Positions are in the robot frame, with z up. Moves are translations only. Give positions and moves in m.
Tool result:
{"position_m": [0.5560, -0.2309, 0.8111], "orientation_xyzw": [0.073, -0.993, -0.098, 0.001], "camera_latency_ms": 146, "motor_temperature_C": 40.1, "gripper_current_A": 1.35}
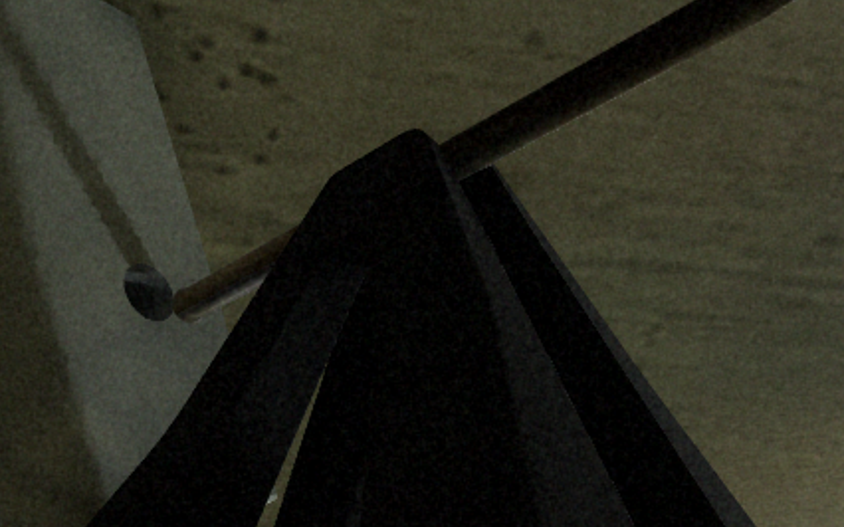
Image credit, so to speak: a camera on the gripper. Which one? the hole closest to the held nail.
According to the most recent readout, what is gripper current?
1.35 A
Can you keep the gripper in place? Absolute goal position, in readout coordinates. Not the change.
[0.5560, -0.2309, 0.8111]
